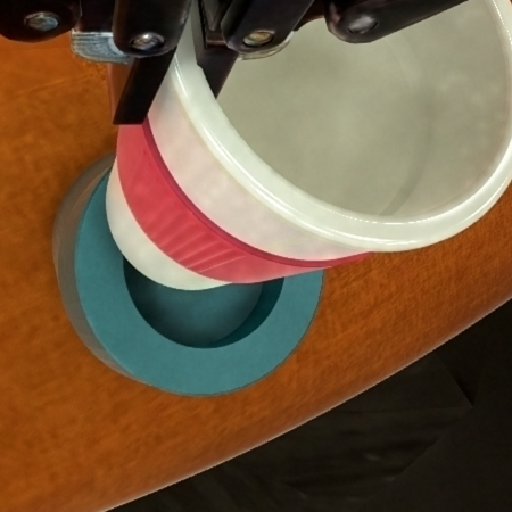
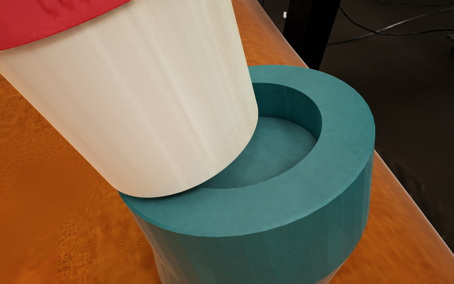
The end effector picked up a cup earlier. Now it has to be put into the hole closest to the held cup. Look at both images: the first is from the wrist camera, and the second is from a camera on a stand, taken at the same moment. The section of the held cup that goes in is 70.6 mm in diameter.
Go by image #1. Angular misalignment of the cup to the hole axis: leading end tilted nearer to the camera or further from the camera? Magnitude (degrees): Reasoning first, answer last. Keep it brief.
Leading end at (189, 204)
50 mm back along its center line: (224, 171)
If it were straight, that would be at (237, 184)
The difference has a component of 7.1 px nearer to the camera
At about 2.68 px/mm, that's 7.1 / 2.68 = 2.6 mm
Its tail end leans asin(2.6 / 50) = 3° that way, so its leading end points further from the camera
=> 3 degrees further
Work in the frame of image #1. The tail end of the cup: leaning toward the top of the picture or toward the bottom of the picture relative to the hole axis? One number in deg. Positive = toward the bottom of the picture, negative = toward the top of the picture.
-6
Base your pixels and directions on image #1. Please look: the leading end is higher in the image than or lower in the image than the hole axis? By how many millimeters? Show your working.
Leading end at (189, 204), hole at (207, 260)
Gap along the axis ≈ 6.6 mm
Pushed straight in, it lands at (184, 207)
Its miss has a component of 57.9 px toward the top of the picture
Scale that way ≈ 2.45 px/mm
Offset = 57.9 / 2.45 = 23.6 mm
=> 23.6 mm higher
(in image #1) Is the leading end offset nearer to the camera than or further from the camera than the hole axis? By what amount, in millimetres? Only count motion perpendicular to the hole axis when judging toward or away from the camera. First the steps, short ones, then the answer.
Image #1: leading end at (189, 204), hole at (207, 260)
Image #2: leading end at (179, 131), hole at (236, 126)
Let g be the gap along the axis, d the offset away from image #1's camera, and s the offset downward in image #1
s ≈ -23.6 mm
In image #1 it looks -3.1 mm out along the axis: 0.35 g + 0.93 d + 0.1 s = -3.1
In image #2 it looks 3.7 mm out along the axis: 0.81 g + 0.59 d - 0.01 s = 3.7
Solving: g = 6.7 mm, d = -3.3 mm
=> 3.3 mm nearer
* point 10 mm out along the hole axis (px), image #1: (216, 258)
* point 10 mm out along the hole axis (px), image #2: (231, 107)
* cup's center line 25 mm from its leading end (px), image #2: (151, 82)
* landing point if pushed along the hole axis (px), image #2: (183, 143)
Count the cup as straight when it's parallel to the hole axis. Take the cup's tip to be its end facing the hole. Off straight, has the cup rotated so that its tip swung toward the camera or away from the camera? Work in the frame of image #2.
Away from the camera
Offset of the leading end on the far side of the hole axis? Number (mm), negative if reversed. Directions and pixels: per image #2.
-0.4
